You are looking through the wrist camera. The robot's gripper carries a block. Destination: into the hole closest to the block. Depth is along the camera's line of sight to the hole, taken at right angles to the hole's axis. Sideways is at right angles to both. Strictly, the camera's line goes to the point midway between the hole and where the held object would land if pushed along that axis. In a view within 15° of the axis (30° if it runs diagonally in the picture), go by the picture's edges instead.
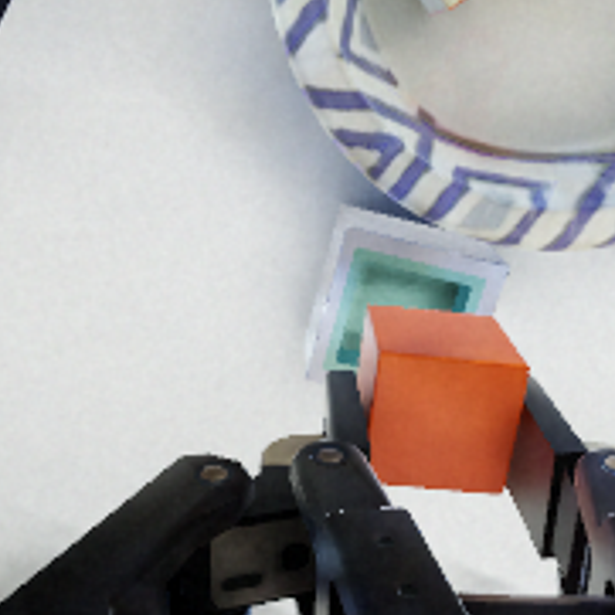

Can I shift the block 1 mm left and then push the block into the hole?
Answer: No. Turn the block 8.1° clockwise, as seen from its tail end. Then make that move, and push it straight in.
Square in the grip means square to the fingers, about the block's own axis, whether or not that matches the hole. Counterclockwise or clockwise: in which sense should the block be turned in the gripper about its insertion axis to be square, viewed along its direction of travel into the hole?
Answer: Counterclockwise
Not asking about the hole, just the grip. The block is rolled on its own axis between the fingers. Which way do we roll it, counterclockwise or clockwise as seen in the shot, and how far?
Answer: Counterclockwise, 4.1°
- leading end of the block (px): (421, 367)
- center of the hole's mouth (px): (402, 324)
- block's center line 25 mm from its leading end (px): (439, 414)
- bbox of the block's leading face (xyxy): [351, 302, 495, 429]
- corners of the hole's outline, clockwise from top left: (363, 260), (472, 286), (439, 386), (335, 361)
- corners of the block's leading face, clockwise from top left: (366, 302), (495, 315), (473, 429), (351, 417)
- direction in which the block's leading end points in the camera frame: [-0.01, -0.32, 0.95]
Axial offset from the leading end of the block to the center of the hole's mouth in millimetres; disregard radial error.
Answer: Can't tell exactly at this size: about 15 to 38 mm. A closer look would help.
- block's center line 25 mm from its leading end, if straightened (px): (439, 413)
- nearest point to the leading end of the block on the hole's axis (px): (419, 368)
